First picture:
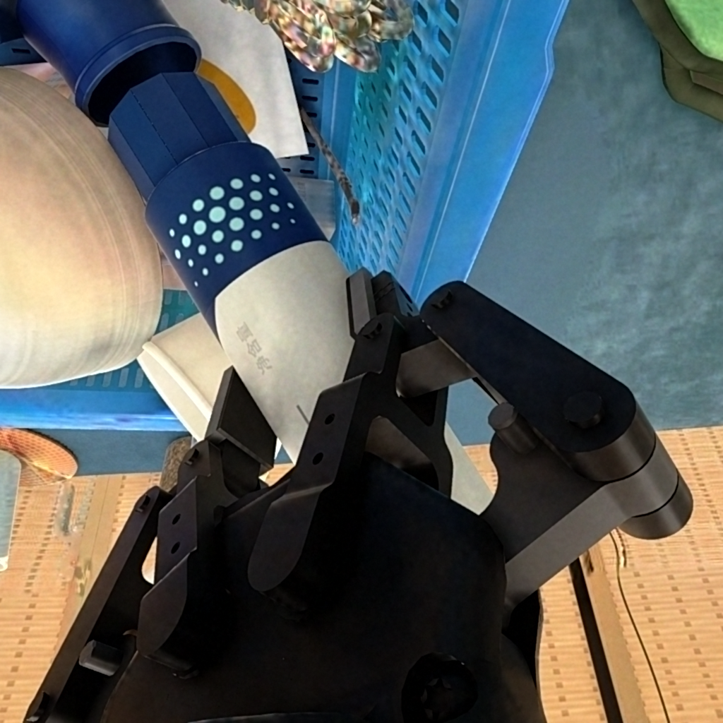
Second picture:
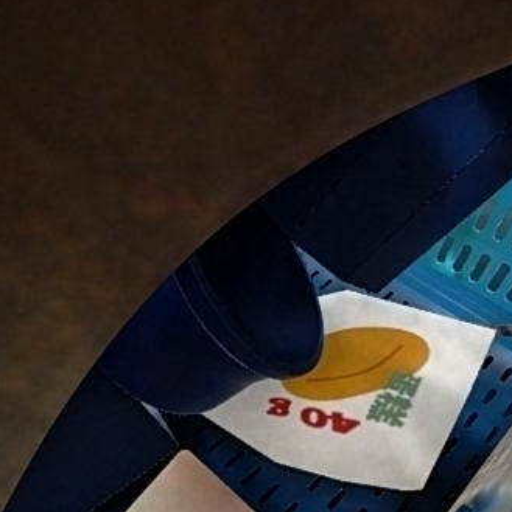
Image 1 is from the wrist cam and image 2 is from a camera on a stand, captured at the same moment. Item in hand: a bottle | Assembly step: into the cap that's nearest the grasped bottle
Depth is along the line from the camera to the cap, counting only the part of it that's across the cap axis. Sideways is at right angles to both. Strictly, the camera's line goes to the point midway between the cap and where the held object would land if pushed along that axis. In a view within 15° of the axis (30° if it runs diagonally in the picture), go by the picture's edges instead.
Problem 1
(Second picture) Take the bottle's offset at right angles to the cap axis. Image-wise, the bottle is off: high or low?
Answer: High
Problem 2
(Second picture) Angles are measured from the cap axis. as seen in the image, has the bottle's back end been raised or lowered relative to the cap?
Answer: it's been raised.
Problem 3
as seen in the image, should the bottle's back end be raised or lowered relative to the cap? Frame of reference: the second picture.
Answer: it should be lowered.
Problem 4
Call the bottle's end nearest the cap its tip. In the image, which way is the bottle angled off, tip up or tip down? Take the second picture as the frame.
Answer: Tip down
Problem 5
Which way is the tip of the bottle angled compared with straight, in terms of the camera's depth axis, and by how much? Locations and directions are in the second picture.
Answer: Away from the camera, 2°
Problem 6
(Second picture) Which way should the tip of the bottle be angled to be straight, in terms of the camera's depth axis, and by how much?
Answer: Toward the camera, 2°
